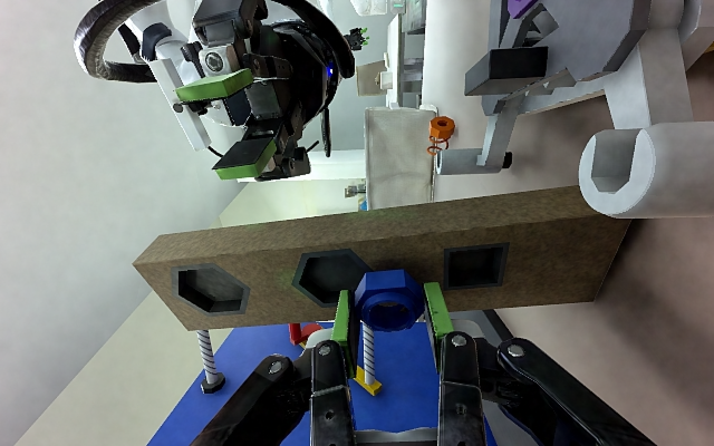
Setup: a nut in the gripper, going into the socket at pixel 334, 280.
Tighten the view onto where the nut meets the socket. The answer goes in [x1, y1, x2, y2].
[210, 120, 500, 410]
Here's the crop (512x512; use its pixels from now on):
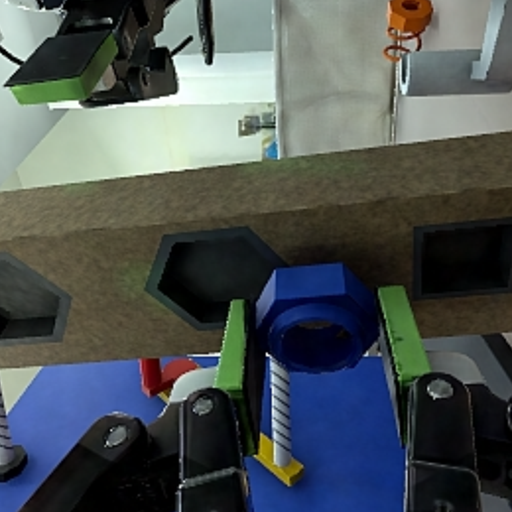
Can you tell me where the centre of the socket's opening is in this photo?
x=220, y=283
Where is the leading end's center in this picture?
x=314, y=304
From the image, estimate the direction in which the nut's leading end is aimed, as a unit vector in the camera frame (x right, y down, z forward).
[0.04, -0.57, 0.82]
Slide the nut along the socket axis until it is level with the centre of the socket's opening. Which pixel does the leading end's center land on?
x=312, y=278
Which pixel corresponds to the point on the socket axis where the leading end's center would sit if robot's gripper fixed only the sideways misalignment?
x=217, y=308
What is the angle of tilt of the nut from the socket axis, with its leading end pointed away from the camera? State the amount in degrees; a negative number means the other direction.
1
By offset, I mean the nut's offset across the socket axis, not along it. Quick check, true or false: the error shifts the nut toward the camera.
True
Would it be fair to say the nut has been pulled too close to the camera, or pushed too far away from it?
pulled
